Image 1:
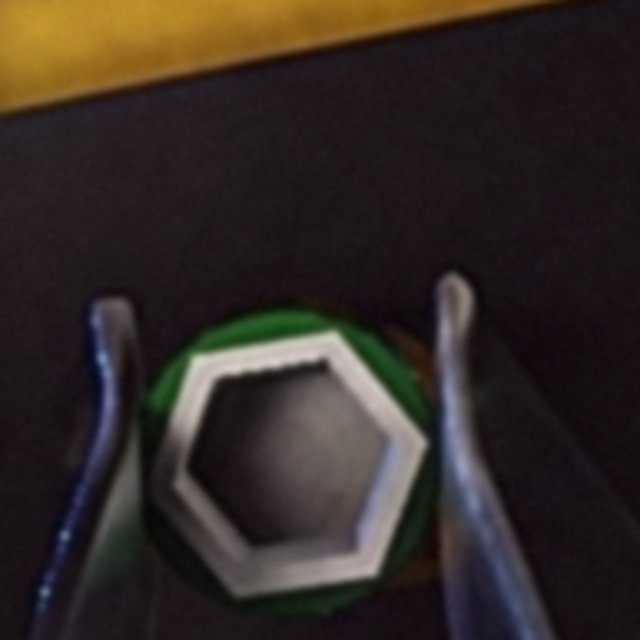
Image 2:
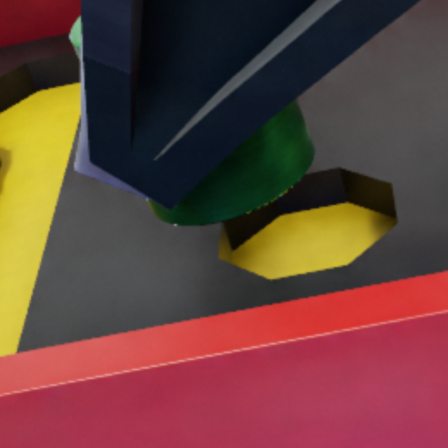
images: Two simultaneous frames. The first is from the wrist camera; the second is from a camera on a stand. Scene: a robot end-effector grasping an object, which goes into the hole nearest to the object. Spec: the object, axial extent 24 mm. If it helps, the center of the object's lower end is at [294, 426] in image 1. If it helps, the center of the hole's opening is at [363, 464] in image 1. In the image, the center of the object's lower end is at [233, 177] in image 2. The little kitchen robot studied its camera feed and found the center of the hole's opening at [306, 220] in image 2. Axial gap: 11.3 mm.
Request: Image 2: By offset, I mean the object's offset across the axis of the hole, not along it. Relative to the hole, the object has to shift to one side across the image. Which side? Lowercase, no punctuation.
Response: right

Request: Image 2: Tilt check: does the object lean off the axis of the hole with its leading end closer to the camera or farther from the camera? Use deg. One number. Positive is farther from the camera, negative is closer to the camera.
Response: -3.7

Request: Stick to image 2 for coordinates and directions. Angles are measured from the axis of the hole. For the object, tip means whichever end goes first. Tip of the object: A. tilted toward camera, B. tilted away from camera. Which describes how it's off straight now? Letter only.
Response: A

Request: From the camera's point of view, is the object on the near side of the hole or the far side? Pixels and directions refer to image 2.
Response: The near side.

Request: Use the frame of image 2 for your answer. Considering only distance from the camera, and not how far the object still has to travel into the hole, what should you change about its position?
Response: Move it farther from the camera

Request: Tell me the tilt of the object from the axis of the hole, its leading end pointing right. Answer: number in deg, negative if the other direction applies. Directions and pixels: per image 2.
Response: 5.5
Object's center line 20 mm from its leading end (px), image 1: [287, 458]
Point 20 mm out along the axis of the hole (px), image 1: [359, 527]
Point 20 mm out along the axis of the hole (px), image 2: [271, 88]
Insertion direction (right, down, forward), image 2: [0.19, 0.75, 0.63]
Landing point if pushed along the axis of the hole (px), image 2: [255, 249]
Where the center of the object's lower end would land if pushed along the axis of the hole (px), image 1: [301, 398]
